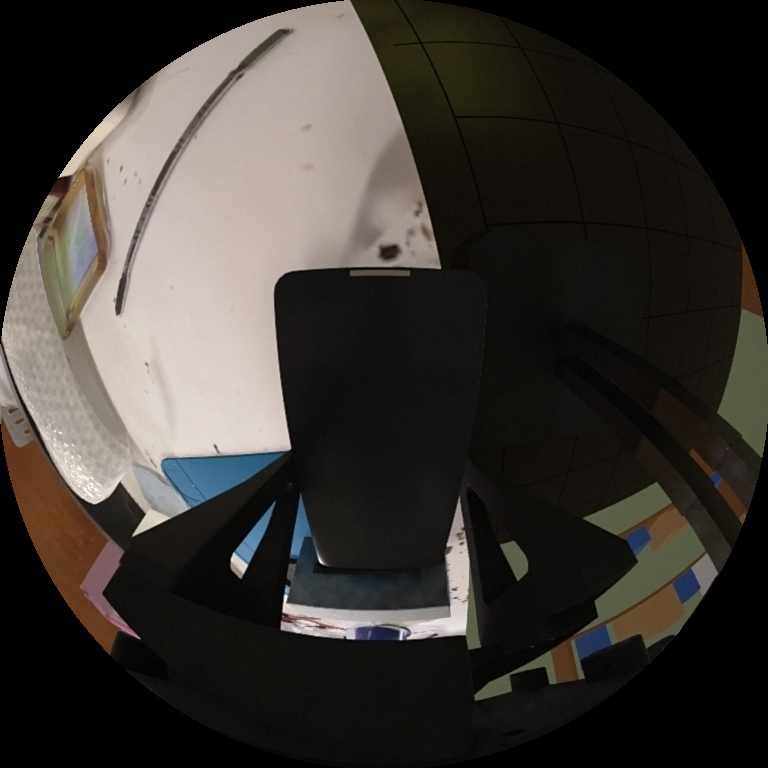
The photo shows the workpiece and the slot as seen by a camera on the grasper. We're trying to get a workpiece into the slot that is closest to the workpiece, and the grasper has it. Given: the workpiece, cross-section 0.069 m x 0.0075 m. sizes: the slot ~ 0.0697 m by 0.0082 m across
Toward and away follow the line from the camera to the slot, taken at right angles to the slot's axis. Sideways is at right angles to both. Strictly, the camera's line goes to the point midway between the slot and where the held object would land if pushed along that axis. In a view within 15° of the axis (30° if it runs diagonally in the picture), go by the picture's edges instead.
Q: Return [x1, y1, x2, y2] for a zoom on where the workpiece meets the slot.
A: [50, 190, 500, 640]
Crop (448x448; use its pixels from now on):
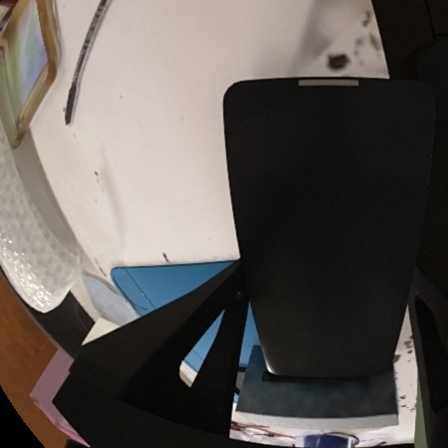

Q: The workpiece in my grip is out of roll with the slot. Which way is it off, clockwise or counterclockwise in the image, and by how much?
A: Counterclockwise, by 4°.

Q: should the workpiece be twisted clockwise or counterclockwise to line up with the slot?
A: clockwise

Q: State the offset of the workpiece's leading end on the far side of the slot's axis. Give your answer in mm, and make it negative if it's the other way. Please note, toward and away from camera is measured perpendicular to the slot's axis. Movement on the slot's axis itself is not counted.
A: -9

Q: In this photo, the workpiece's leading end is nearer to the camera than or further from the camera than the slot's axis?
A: nearer

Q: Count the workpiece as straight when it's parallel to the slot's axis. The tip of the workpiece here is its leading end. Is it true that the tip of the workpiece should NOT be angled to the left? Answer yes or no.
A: yes

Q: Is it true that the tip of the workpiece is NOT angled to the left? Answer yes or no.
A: no

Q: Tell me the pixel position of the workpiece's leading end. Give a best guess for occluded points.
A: [329, 372]

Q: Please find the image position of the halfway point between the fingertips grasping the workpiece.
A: [328, 271]

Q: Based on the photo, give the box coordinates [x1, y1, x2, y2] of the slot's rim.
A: [261, 367, 369, 381]

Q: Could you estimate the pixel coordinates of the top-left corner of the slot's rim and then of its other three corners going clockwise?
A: [263, 370], [368, 367], [369, 379], [261, 381]

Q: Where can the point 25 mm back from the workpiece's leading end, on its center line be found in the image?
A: [328, 348]

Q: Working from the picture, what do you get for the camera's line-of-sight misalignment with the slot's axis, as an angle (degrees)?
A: 30

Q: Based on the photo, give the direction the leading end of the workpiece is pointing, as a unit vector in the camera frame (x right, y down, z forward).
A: [0.00, 0.94, 0.33]

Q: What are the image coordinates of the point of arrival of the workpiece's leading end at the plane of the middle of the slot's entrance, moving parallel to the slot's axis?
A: [333, 379]

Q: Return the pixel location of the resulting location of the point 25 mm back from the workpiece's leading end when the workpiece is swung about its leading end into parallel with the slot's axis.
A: [317, 353]

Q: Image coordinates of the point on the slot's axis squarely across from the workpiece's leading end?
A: [307, 370]
